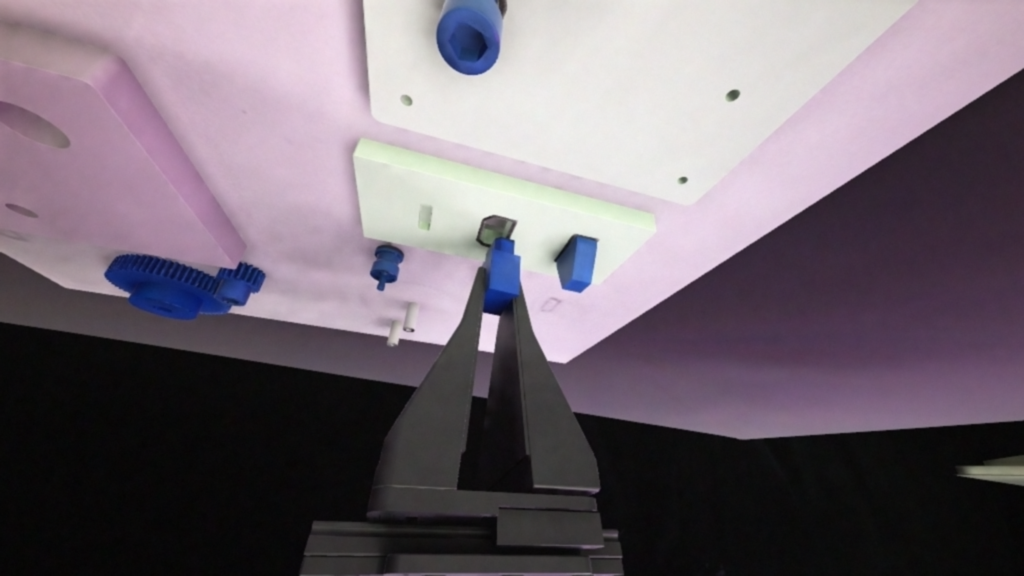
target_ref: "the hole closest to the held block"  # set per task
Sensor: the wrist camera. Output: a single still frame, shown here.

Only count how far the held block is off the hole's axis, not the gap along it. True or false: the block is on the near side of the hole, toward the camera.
False
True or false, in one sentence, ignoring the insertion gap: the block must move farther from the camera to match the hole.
False, it must not move farther from the camera.
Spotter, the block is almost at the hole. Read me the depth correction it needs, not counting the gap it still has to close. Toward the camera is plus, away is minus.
+5.0 mm
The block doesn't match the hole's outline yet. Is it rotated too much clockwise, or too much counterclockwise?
It's rotated too much clockwise.
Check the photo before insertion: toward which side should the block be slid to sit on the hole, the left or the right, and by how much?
The left, 2.4 mm
